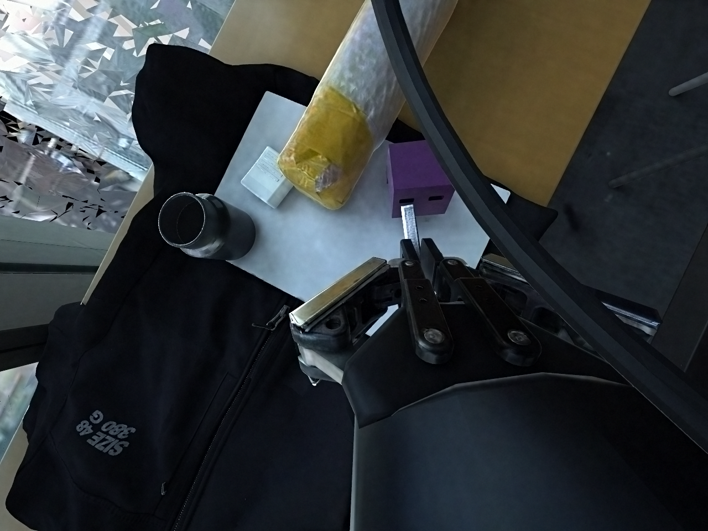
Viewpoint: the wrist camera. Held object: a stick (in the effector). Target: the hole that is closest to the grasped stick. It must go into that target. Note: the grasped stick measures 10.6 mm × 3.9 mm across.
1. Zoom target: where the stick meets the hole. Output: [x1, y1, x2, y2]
[360, 190, 460, 290]
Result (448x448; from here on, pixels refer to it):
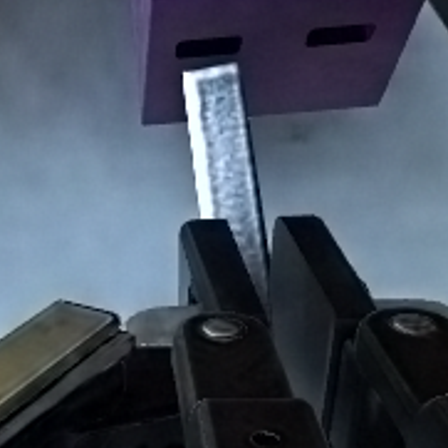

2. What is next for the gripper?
Turn the stick 11° clockwise, as seen from its rear end. Then guide it straight in.

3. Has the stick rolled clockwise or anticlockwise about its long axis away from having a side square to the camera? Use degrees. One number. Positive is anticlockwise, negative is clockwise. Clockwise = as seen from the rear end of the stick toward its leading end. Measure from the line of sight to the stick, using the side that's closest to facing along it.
0

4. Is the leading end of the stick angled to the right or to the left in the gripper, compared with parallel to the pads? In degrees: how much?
2° left

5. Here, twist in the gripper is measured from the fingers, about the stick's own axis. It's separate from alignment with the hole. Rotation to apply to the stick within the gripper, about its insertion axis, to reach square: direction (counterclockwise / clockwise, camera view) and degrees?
clockwise, 12°
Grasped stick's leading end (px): x=210, y=69
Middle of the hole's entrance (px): x=208, y=47
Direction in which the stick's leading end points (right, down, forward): [-0.02, -0.92, 0.38]
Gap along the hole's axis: 5.1 mm
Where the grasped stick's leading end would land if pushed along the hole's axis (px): x=207, y=47
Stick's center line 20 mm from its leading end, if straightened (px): x=223, y=163
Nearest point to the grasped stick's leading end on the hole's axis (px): x=211, y=70
